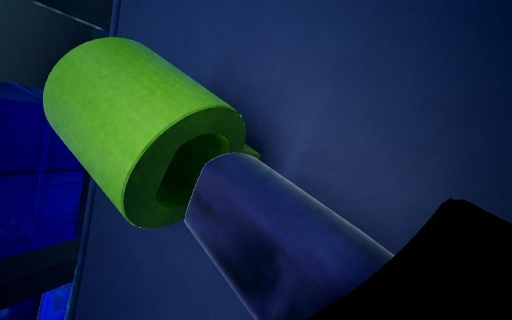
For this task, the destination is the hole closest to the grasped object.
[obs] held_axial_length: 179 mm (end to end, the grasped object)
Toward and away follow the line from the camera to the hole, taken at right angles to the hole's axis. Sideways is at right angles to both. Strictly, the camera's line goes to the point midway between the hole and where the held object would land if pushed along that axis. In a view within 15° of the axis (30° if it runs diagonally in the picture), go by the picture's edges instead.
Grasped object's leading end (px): (225, 192)
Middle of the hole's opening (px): (195, 171)
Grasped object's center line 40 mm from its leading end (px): (307, 272)
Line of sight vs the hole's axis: 59 degrees
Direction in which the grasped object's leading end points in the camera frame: [-0.61, -0.43, 0.66]
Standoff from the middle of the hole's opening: 0.014 m
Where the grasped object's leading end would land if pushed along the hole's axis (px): (199, 170)
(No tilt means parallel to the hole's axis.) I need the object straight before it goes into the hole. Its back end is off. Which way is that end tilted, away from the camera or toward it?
Toward the camera.
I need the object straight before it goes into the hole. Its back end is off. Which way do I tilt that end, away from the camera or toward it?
Away from the camera.
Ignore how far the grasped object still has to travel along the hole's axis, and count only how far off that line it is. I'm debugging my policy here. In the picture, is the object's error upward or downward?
Upward
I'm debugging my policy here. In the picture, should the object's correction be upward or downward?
Downward
